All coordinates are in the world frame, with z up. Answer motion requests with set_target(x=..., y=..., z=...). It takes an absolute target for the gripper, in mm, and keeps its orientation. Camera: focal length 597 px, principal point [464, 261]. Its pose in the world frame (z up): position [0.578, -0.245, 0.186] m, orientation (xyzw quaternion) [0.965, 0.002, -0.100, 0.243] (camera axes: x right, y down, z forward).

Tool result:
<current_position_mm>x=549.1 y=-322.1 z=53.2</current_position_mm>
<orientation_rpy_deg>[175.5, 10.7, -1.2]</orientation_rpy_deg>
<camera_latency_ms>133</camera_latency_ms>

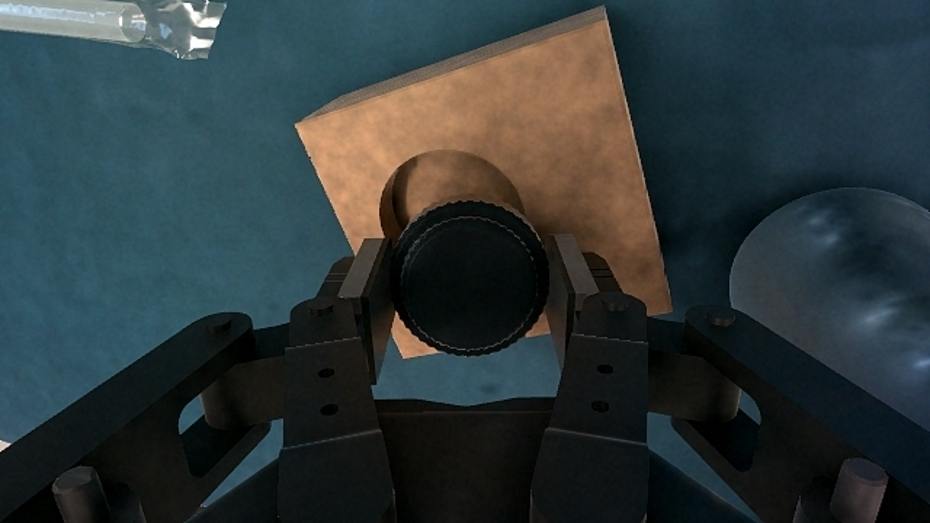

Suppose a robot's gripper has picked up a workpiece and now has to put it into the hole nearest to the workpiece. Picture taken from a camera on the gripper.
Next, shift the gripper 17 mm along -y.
set_target(x=549.1, y=-339.1, z=53.2)
